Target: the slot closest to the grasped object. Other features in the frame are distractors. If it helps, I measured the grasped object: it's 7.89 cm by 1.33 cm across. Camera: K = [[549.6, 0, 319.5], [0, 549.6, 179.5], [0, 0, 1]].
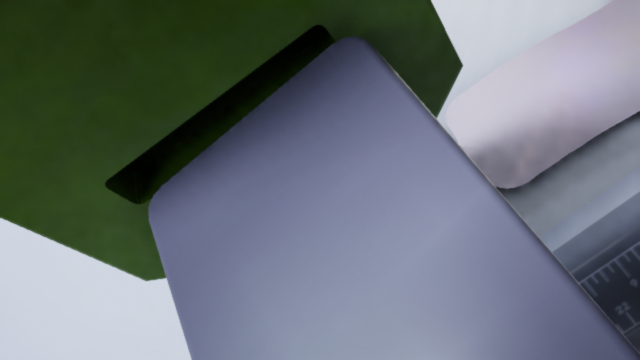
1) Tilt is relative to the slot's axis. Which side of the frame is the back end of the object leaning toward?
Right

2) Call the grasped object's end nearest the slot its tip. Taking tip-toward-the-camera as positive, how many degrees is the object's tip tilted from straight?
2 degrees

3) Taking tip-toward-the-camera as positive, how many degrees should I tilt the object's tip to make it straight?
-2 degrees

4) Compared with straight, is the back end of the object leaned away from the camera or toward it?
Away from the camera

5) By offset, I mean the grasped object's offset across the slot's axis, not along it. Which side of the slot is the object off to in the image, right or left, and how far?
Right, 9 mm

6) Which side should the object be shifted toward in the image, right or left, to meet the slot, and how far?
Left, 9 mm

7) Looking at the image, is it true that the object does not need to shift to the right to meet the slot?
Yes

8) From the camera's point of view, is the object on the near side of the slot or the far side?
The near side.

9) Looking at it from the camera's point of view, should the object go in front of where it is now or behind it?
behind
